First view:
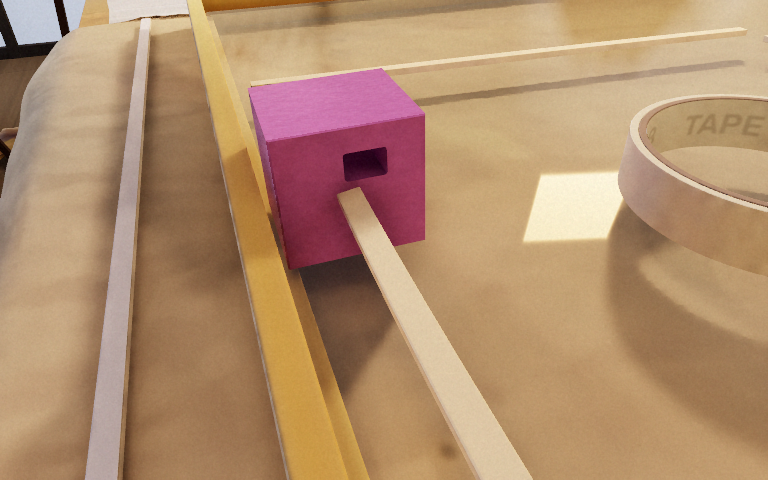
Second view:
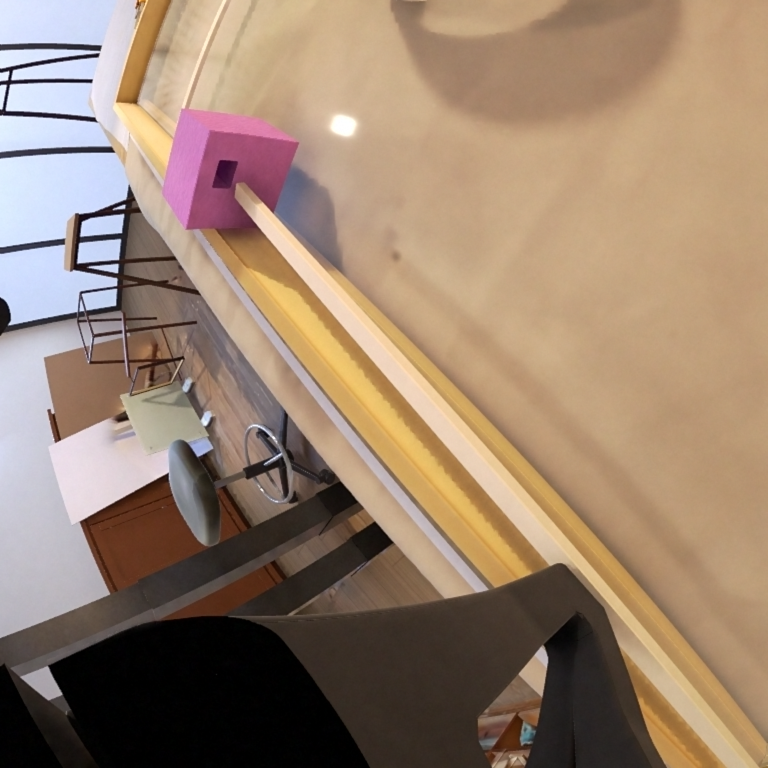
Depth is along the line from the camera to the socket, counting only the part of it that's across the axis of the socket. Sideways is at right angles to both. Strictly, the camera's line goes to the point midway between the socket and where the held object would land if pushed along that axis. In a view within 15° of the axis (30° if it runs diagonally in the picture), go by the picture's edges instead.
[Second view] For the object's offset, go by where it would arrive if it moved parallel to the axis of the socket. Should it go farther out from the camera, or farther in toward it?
Farther in toward the camera, 8.2 mm.
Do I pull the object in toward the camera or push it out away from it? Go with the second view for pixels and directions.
Pull it in toward the camera, 8.2 mm.
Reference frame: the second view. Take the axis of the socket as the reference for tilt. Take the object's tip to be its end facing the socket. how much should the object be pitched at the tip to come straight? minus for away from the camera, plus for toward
+3°
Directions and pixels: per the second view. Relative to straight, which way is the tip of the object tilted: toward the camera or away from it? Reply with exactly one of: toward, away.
away
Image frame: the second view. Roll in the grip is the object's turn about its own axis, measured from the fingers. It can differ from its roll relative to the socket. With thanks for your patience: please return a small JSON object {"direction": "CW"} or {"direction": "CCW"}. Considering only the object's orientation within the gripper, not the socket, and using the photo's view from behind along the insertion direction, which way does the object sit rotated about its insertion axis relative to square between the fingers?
{"direction": "CCW"}
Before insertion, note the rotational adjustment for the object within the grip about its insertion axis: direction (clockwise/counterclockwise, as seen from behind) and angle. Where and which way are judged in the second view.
Clockwise, 22°
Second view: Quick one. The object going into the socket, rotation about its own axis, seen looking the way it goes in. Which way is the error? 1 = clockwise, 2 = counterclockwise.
2
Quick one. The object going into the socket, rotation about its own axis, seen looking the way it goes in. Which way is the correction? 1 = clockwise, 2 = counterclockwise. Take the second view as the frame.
1
